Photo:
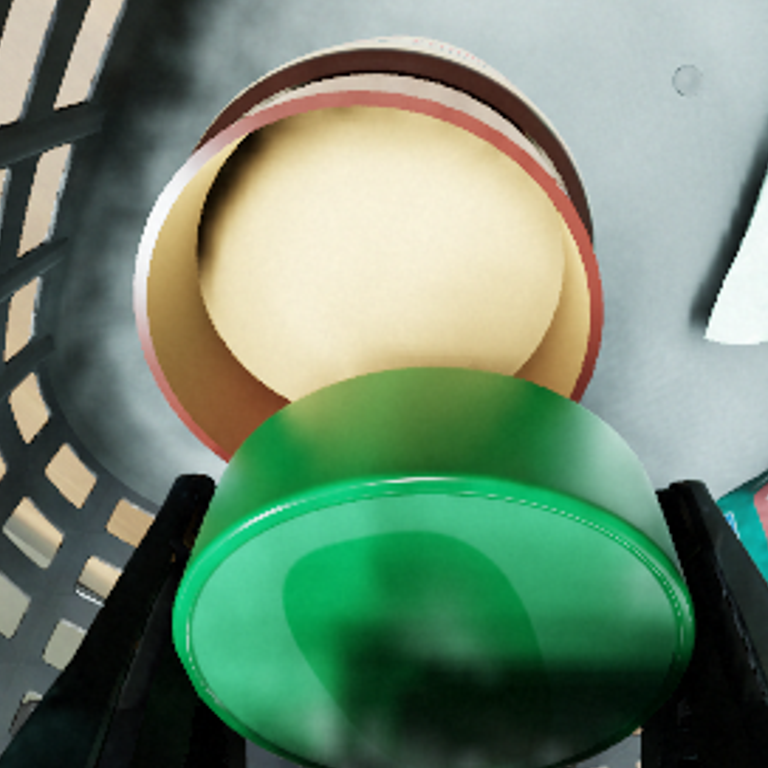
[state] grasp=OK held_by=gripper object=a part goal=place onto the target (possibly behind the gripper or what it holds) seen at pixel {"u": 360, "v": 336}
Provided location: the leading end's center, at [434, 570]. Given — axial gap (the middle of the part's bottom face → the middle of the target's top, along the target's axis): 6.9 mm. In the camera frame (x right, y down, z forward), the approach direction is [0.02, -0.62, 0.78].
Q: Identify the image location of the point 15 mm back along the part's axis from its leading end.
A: [433, 651]
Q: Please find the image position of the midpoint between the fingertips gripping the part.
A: [435, 504]
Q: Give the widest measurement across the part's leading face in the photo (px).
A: 450
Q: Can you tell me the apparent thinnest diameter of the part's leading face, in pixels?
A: 327
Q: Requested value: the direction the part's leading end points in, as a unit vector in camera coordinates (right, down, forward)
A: [0.02, -0.57, 0.82]
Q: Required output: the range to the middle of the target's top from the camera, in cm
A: 7.8 cm
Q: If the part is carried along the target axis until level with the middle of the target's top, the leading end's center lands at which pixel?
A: [435, 536]
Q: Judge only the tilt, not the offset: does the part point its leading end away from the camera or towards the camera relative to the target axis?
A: Away
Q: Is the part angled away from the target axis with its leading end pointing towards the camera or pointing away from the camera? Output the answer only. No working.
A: Away
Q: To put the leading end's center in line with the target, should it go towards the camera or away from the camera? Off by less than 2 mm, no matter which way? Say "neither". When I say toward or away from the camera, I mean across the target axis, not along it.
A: Towards
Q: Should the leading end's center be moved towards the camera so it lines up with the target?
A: Yes
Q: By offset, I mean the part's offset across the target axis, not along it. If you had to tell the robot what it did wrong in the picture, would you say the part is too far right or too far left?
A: I'd say it's too far right.
